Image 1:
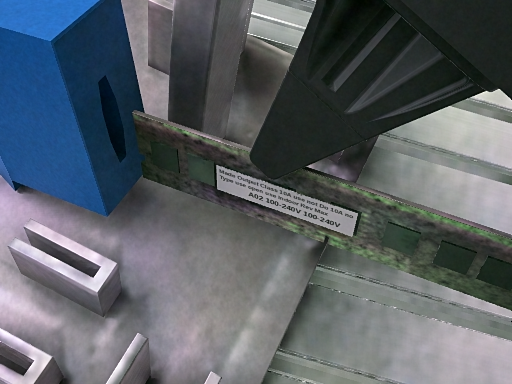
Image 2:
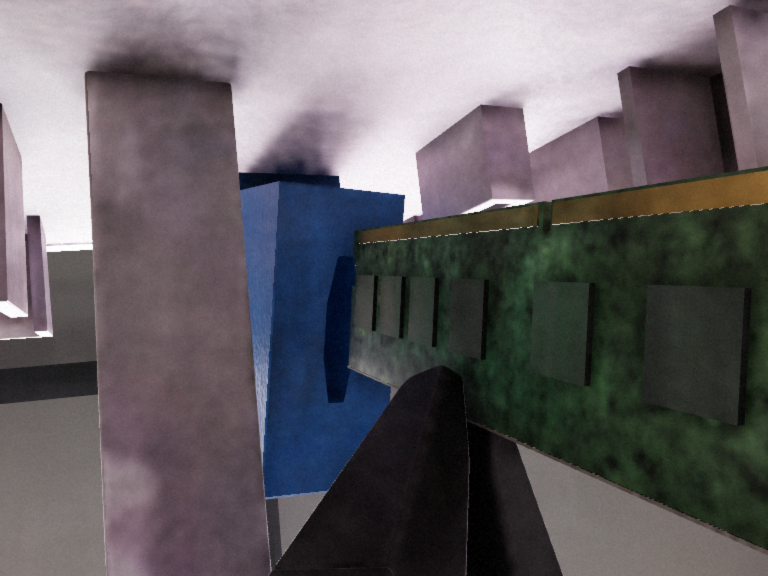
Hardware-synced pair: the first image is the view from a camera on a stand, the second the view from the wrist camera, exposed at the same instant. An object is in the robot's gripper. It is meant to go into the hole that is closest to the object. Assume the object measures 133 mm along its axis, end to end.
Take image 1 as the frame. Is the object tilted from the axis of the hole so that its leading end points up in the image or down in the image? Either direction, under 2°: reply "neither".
neither
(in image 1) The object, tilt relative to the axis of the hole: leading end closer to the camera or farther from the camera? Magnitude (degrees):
closer, 4.0°
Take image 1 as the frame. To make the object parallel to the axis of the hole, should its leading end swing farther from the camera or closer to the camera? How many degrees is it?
farther, 4.0°
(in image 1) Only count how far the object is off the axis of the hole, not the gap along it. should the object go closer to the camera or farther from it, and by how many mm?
closer to the camera, 7 mm
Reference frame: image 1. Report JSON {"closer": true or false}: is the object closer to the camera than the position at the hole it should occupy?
{"closer": false}
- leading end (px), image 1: (139,145)
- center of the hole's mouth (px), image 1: (113,121)
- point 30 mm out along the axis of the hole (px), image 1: (190,146)
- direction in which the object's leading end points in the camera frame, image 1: [-0.92, -0.32, 0.24]
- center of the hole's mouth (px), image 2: (340,330)
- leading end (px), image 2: (353,299)
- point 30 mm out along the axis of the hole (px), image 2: (393,353)
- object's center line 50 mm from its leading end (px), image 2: (463,314)
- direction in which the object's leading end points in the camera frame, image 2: [-0.39, -0.03, 0.92]
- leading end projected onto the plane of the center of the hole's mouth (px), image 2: (340,295)
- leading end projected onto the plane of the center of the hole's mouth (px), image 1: (119,138)
